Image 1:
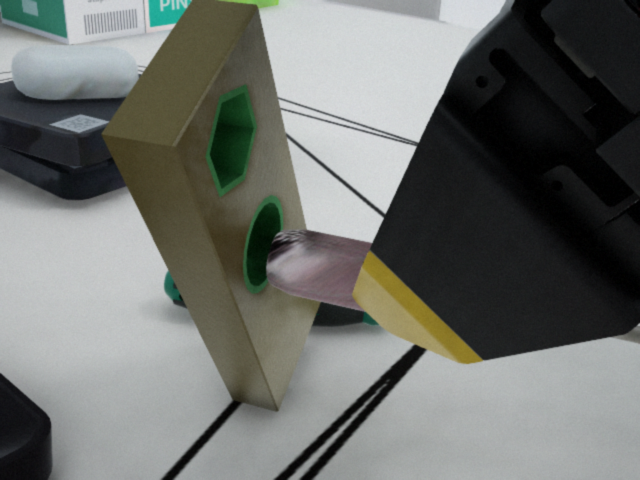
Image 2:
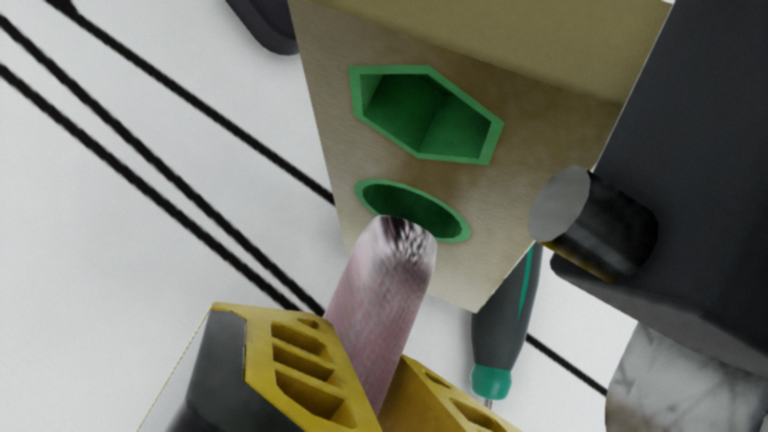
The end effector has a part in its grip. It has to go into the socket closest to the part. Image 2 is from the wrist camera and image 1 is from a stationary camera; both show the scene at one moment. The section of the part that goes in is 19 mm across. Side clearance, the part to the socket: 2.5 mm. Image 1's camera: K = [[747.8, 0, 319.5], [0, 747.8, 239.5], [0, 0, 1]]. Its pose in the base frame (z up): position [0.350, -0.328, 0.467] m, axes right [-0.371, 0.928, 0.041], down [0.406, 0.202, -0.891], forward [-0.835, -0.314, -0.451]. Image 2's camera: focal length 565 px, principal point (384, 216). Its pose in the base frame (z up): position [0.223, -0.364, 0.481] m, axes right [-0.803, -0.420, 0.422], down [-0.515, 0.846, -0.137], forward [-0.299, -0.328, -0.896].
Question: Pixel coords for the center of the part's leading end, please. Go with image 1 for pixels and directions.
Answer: (272, 256)

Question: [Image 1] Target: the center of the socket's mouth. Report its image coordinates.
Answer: (264, 244)

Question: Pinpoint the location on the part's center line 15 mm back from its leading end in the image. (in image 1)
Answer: (321, 266)

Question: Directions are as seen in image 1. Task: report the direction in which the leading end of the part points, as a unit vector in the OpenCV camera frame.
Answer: [-0.95, -0.19, 0.25]

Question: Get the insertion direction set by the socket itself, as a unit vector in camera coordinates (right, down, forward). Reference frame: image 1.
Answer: [-0.94, -0.19, 0.28]

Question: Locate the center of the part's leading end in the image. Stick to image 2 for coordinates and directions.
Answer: (407, 225)

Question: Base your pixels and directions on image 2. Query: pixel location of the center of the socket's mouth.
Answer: (411, 212)

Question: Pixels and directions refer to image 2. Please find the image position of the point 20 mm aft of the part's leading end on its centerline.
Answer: (374, 305)

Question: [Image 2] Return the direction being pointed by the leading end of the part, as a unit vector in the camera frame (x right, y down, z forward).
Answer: [0.38, -0.88, 0.29]

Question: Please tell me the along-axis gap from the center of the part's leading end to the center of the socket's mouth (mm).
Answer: 1.5

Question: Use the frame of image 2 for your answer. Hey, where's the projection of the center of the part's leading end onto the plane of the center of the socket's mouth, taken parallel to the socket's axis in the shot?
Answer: (410, 220)

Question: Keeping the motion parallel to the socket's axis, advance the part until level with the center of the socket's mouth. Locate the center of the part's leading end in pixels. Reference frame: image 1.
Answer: (267, 255)

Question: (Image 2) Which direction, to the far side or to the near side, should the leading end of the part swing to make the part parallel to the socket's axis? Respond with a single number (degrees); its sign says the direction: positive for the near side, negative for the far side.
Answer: -1.5

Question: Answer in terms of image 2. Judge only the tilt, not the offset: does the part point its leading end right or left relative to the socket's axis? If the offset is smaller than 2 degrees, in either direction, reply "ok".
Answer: ok

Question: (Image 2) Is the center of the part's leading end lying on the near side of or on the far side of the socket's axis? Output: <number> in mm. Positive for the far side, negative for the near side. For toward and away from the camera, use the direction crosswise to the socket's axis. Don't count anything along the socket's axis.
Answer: 5.1

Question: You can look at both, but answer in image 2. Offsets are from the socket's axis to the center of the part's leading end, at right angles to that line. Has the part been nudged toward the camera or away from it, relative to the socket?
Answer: Away from it

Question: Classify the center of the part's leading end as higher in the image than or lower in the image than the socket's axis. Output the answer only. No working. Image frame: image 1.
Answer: Lower
